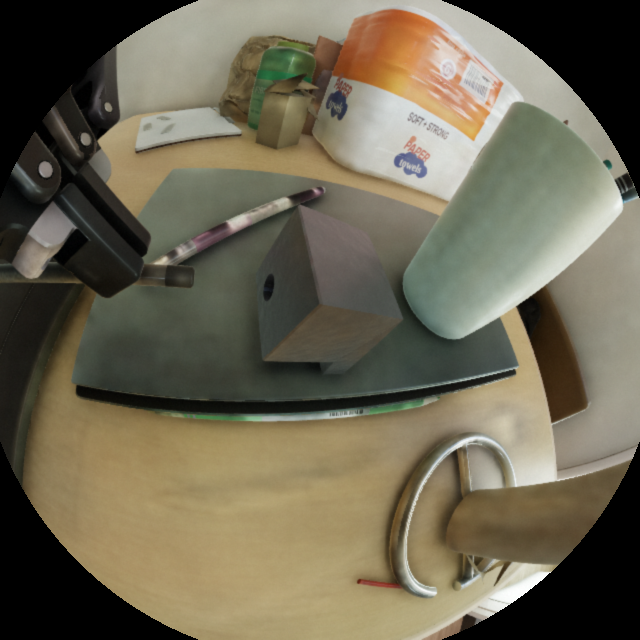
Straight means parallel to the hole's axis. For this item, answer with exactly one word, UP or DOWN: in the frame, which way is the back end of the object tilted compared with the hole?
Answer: DOWN

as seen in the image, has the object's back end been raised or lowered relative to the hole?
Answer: it's been lowered.

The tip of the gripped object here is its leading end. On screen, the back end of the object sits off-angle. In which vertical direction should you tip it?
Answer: Up

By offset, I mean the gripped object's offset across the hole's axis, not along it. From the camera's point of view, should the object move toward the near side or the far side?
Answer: Toward the near side.

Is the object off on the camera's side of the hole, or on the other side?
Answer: the other side

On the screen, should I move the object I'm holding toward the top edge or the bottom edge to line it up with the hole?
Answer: top

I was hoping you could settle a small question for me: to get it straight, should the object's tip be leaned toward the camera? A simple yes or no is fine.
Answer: No

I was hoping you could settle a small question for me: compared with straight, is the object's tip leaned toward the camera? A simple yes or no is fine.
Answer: Yes

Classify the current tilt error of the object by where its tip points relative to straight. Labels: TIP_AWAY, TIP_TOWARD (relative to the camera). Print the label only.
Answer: TIP_TOWARD
